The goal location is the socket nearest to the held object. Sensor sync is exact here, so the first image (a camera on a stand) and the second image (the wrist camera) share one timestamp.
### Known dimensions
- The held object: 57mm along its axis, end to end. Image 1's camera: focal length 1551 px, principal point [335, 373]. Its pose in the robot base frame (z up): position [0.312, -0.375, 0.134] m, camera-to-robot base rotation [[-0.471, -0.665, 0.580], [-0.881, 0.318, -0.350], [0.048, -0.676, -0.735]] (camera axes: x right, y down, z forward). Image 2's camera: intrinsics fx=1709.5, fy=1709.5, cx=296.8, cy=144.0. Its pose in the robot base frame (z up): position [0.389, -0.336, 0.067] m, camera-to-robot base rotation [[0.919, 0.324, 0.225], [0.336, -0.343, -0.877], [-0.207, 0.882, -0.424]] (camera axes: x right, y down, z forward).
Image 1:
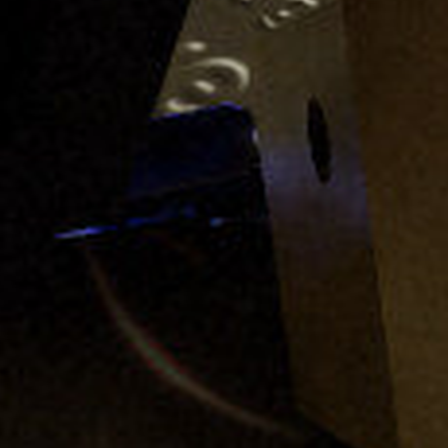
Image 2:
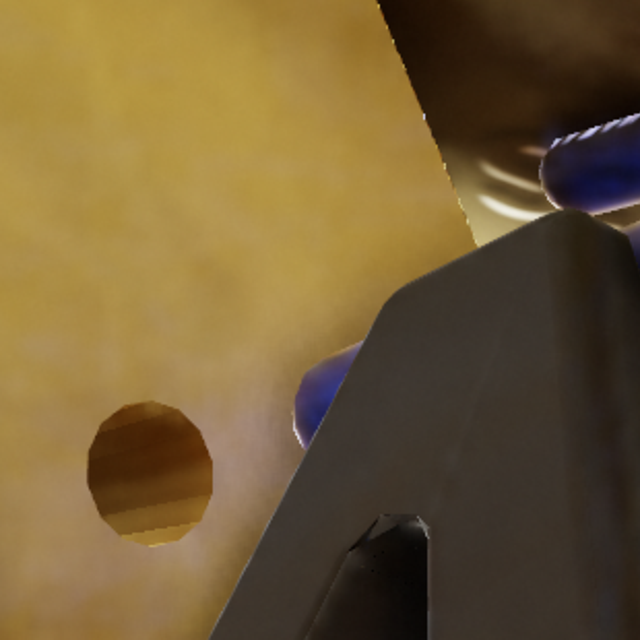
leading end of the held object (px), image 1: [256, 135]
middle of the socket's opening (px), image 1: [318, 140]
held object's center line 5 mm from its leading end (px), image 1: [205, 145]
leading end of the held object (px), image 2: [326, 422]
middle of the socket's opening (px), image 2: [151, 472]
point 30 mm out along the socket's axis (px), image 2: [475, 395]
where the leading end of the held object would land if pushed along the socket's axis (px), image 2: [292, 430]
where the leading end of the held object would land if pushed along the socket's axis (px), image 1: [294, 129]

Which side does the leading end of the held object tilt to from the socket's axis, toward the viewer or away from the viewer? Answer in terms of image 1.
toward

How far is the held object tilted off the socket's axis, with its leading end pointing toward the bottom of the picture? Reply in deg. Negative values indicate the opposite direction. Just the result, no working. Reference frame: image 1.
-4

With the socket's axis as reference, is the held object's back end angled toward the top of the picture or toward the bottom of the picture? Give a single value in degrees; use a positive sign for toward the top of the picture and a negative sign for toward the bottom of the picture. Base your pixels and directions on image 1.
-4

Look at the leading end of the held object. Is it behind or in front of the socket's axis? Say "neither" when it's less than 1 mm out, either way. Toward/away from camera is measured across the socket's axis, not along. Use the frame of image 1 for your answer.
behind

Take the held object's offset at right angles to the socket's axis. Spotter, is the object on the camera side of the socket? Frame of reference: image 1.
No
